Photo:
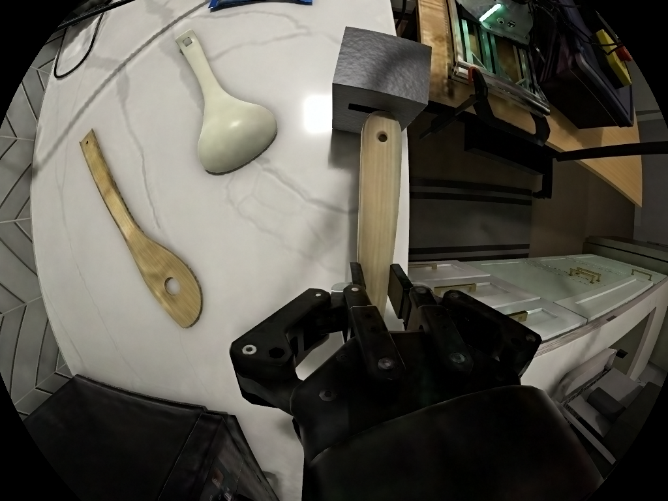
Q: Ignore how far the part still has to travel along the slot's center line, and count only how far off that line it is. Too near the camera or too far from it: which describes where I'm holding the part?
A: Too near the camera.
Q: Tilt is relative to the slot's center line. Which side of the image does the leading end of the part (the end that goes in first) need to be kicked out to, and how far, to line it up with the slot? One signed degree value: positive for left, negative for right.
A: -6°
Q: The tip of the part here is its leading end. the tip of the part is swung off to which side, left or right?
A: left
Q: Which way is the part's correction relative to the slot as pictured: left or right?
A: Left
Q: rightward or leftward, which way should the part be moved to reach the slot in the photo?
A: leftward
